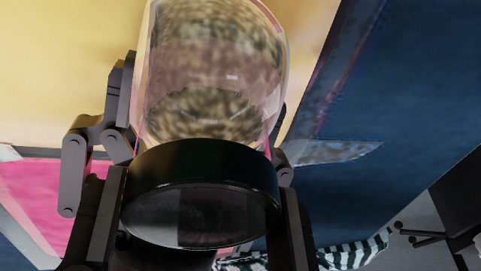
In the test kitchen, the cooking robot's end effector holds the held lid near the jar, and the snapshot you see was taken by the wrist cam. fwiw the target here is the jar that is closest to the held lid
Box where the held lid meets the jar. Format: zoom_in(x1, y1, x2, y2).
zoom_in(100, 61, 310, 271)
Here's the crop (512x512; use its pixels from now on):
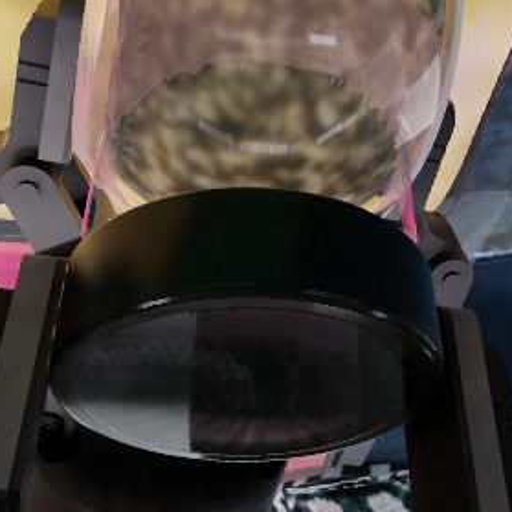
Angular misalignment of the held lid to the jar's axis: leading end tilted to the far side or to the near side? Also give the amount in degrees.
1° to the far side
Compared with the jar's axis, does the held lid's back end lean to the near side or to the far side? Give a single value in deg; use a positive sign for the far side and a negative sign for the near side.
-1
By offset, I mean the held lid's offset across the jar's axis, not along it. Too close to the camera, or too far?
Too far.
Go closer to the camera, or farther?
Closer.
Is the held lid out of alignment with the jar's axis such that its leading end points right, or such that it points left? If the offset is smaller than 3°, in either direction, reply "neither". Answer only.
neither
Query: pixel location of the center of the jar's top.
(254, 205)
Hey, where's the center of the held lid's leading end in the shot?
(252, 297)
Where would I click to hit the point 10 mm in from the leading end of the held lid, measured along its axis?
(251, 348)
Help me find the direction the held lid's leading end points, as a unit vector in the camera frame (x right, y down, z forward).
[-0.05, -0.78, 0.63]
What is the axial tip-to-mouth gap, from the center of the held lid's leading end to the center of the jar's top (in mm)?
18
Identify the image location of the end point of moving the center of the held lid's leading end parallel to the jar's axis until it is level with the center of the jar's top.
(255, 215)
